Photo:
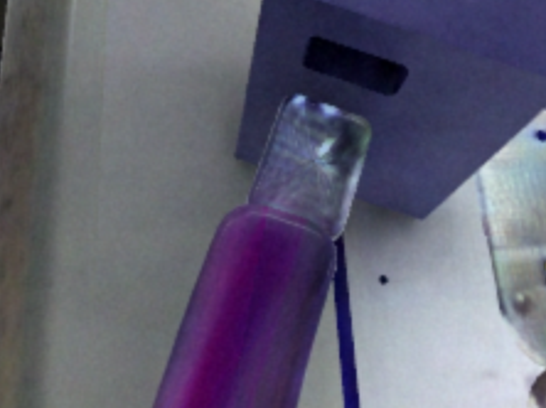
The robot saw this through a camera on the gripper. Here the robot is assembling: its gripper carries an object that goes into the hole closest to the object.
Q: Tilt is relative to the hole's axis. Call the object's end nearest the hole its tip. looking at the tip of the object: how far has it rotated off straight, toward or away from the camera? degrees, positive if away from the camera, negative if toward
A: -4°
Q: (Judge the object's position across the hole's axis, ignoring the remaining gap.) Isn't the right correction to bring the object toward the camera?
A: Yes
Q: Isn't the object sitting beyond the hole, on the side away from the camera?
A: Yes
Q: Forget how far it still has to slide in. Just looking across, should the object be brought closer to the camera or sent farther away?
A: closer
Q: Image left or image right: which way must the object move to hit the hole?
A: Image right
